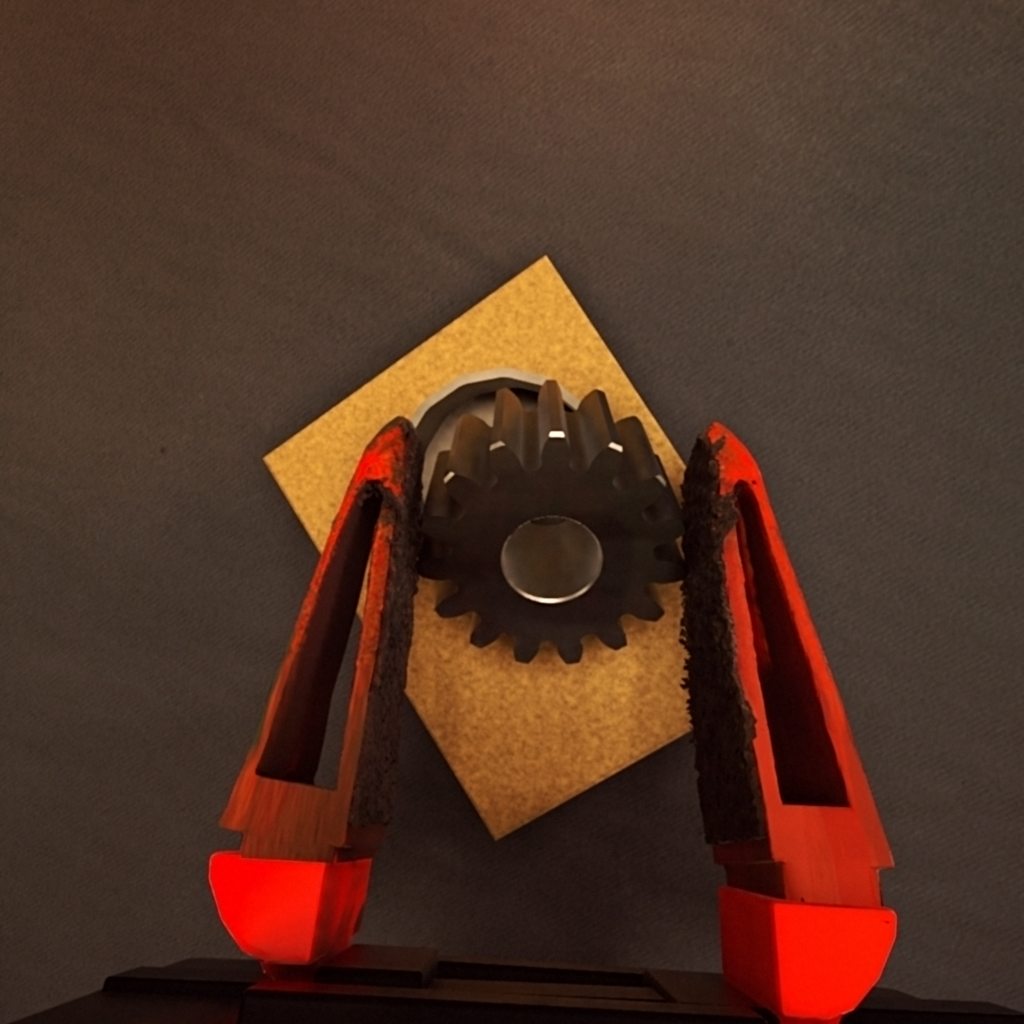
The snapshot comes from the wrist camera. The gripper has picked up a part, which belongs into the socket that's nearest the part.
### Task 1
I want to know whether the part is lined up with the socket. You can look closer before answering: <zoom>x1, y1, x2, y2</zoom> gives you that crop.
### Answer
<zoom>350, 300, 910, 860</zoom>
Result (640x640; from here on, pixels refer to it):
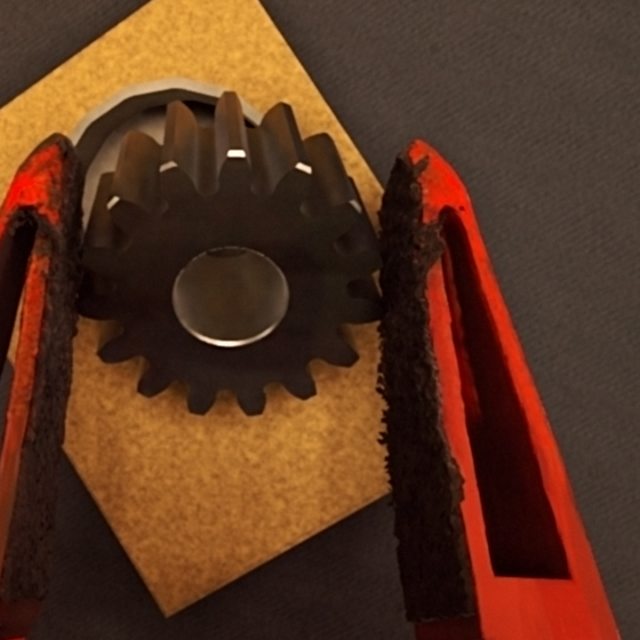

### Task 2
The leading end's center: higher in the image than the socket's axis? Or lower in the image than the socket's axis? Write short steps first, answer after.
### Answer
Leading end at (225,216), socket at (170,208)
Gap along the axis ≈ 13.2 mm
Pushed straight in, it lands at (234,216)
Its miss has a component of 8.6 px down in the image
Scale that way ≈ 5.53 px/mm
Offset = 8.6 / 5.53 = 1.6 mm
Answer: lower

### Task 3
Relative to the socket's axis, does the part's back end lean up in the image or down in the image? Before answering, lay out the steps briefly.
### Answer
Leading end at (225,216)
20 mm back along its center line: (229,278)
If it were straight, that would be at (206,215)
The difference has a component of 63.9 px down in the image
At about 7.12 px/mm, that's 63.9 / 7.12 = 9.0 mm
Its back end leans asin(9.0 / 20) = 27° that way, so its leading end points up in the image
Answer: down

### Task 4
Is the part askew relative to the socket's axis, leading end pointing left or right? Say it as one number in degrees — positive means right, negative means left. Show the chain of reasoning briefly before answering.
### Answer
Leading end at (225,216)
20 mm back along its center line: (229,278)
If it were straight, that would be at (206,215)
The difference has a component of 20.1 px right
At about 7.06 px/mm, that's 20.1 / 7.06 = 2.8 mm
Its back end leans asin(2.8 / 20) = 8° that way, so its leading end points left
Answer: -8

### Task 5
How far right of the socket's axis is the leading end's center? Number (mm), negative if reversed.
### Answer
11.7

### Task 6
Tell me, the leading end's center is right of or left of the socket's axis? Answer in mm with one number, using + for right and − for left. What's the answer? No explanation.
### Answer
11.7

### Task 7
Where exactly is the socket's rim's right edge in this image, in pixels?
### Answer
(291,207)

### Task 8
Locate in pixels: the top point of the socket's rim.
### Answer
(170,87)

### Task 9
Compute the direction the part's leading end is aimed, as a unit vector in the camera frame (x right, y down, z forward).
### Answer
[0.02, -0.47, 0.88]
